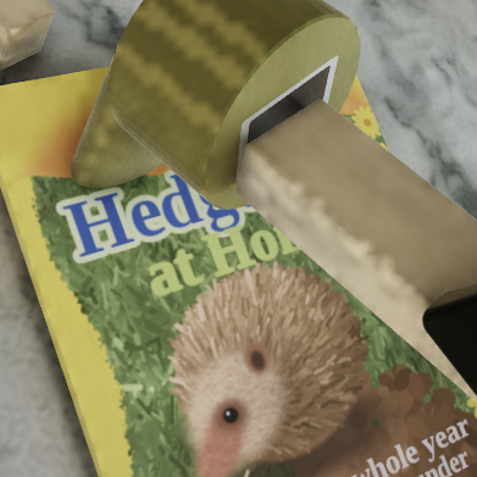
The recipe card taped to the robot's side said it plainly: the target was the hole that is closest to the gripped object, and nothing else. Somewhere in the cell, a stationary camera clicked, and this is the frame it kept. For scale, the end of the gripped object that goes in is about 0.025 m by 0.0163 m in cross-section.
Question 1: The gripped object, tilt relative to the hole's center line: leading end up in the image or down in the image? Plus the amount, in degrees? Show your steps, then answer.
Leading end at [277, 144]
50 mm back along its center line: [455, 285]
If it were straight, that would be at [457, 284]
The difference has a component of 2.1 px down in the image
At about 4.98 px/mm, that's 2.1 / 4.98 = 0.4 mm
Its tail end leans asin(0.4 / 50) = 0° that way
Final answer: 0°
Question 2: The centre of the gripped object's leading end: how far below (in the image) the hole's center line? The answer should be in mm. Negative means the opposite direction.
5.9
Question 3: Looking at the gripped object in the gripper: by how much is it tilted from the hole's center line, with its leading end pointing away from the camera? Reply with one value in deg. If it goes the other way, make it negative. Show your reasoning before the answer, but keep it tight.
Leading end at [277, 144]
50 mm back along its center line: [455, 285]
If it were straight, that would be at [457, 284]
The difference has a component of 0.1 px away from the camera
At about 0.57 px/mm, that's 0.1 / 0.57 = 0.2 mm
Its tail end leans asin(0.2 / 50) = 0° that way
Final answer: 0
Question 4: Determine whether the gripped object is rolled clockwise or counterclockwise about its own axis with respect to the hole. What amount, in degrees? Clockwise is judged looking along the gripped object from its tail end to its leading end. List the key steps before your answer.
Across its leading end, its midline runs from [239, 168] to [312, 122]
Matched to the hole, that would run from [238, 172] to [313, 118]
So it's rolled about 6° clockwise
Final answer: Clockwise, 6°
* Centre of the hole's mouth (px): [287, 119]
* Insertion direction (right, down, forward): [-0.72, -0.60, 0.35]
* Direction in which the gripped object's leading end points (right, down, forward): [-0.71, -0.61, 0.35]
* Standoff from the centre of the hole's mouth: 2.4 mm
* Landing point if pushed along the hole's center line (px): [269, 138]
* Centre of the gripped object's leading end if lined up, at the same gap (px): [294, 124]
